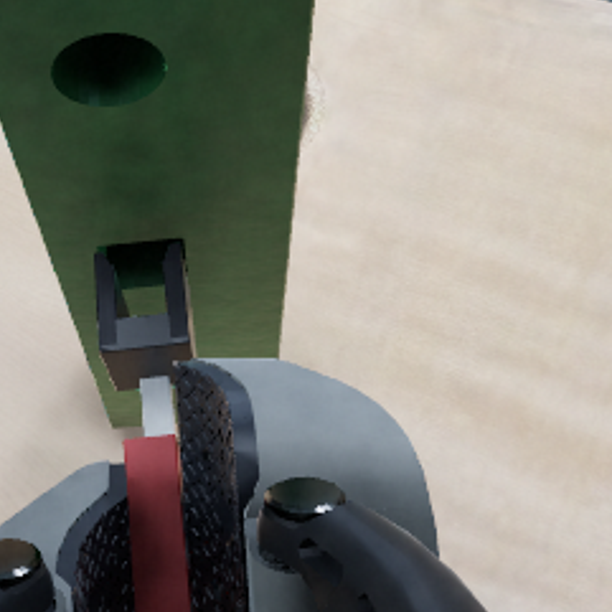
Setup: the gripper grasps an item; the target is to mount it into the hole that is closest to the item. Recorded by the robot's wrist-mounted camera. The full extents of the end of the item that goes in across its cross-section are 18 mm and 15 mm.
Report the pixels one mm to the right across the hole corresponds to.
5.2
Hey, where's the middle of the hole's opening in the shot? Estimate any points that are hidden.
(144, 265)
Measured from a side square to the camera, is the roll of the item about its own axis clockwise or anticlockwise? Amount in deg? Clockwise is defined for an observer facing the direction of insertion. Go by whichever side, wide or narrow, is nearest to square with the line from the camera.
5° anticlockwise
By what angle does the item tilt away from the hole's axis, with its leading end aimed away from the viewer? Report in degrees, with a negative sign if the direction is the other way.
1
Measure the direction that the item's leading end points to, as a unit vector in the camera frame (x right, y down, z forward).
[-0.04, -0.87, 0.49]
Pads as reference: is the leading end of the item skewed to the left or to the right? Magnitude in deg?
1° left
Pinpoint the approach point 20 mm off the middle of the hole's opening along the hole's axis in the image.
(151, 362)
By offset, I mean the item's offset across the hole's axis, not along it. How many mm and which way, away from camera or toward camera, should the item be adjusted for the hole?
10.8 mm away from the camera.
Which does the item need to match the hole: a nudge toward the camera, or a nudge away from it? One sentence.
It needs a nudge away from the camera.
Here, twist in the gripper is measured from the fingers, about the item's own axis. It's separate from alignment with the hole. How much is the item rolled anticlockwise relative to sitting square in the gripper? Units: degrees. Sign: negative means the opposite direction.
5
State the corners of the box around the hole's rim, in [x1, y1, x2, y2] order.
[96, 237, 188, 290]
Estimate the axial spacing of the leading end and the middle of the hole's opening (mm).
6.7
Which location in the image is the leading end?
(143, 270)
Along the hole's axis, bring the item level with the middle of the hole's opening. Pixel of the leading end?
(140, 238)
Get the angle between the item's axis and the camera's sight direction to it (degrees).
62
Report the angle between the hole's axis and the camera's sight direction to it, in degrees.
63
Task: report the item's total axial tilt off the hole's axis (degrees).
1
